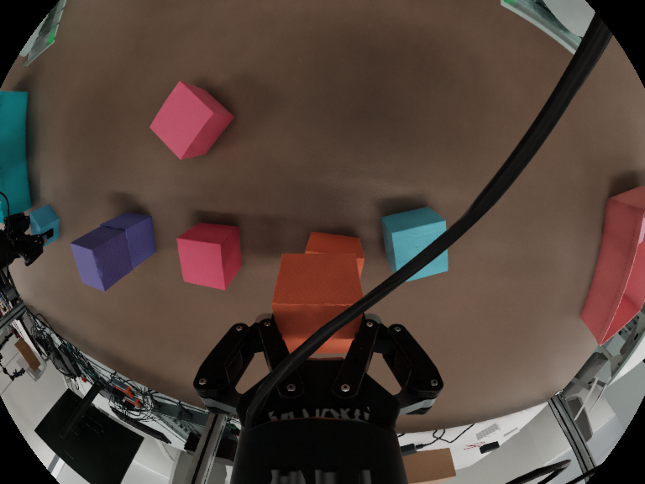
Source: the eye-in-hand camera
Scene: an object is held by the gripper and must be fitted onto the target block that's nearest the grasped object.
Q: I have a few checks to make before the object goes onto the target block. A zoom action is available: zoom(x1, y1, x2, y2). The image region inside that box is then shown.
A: zoom(210, 190, 390, 370)
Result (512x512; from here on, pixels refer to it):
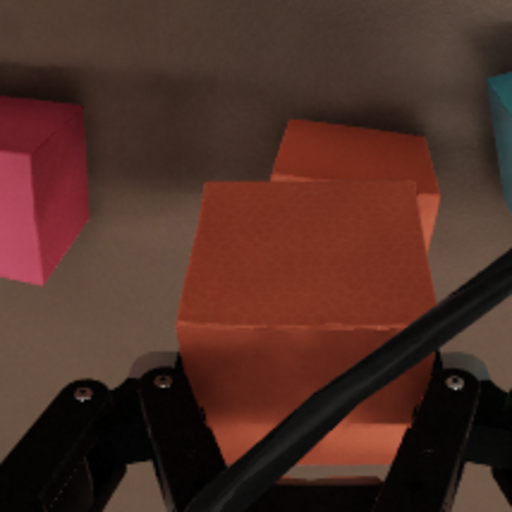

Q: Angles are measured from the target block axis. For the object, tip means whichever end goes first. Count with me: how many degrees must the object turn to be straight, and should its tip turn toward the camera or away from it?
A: 10 degrees, away from the camera.

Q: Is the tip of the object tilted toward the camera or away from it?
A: toward

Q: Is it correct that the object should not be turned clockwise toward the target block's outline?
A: No

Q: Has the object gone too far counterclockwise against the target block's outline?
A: Yes

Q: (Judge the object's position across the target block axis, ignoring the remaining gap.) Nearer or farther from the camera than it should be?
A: nearer

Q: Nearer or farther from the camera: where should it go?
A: farther

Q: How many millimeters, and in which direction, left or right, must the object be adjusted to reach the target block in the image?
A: 12.0 mm, right

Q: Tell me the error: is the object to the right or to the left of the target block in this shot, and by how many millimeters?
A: To the left, 12.0 millimeters
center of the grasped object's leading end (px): (310, 256)
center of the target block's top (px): (345, 261)
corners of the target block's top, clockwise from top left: (271, 173), (442, 194), (410, 337), (258, 319)
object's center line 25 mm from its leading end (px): (310, 314)
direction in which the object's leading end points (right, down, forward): [-0.01, -0.54, 0.84]
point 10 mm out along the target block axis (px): (345, 276)
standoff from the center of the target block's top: 0.0328 m
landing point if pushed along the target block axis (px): (316, 207)
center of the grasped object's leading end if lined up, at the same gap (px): (343, 314)
